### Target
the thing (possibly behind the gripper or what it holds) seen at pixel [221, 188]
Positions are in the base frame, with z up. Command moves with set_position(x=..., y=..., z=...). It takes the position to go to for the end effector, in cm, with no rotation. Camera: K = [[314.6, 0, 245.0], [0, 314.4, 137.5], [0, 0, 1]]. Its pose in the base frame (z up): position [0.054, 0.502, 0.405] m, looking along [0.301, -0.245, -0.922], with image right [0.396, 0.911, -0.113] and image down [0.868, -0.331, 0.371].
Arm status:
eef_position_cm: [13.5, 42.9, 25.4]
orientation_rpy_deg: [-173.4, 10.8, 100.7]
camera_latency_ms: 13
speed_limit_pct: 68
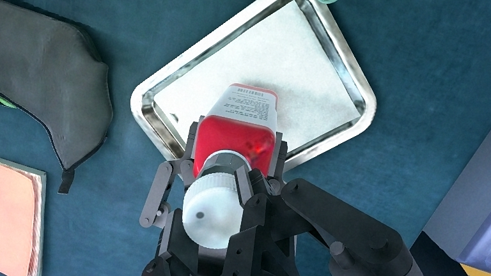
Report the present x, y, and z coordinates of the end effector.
[13.5, 42.9, 25.4]

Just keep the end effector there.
set_position(x=13.5, y=42.9, z=25.4)
